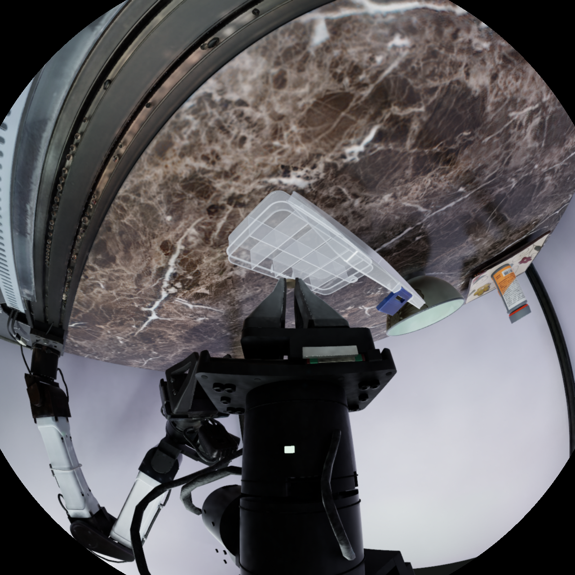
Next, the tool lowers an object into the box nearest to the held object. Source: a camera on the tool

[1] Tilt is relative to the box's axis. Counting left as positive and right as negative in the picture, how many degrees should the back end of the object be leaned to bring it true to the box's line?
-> -9°
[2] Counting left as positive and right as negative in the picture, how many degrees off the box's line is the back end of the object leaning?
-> 9°
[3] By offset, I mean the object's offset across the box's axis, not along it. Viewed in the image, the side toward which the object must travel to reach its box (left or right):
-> Right
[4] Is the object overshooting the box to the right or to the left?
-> left
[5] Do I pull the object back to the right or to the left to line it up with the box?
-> right
